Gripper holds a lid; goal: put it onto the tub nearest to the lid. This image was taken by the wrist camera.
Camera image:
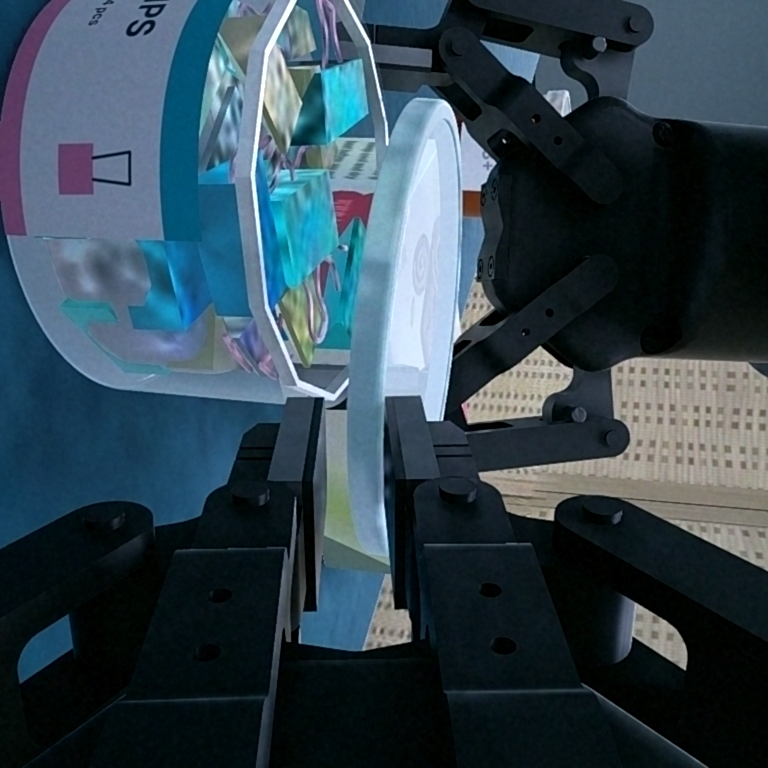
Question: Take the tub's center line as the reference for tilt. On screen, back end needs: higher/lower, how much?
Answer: Higher, 4.0°

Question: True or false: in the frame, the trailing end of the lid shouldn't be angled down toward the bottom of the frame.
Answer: True

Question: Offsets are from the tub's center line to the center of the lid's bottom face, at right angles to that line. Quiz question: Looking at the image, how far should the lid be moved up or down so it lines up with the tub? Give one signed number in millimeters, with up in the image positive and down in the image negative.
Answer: +30 mm

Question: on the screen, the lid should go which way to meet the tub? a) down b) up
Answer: b

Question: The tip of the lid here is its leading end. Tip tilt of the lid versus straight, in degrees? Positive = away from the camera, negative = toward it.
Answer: -4.6°

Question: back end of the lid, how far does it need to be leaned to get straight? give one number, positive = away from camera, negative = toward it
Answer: -4.6°
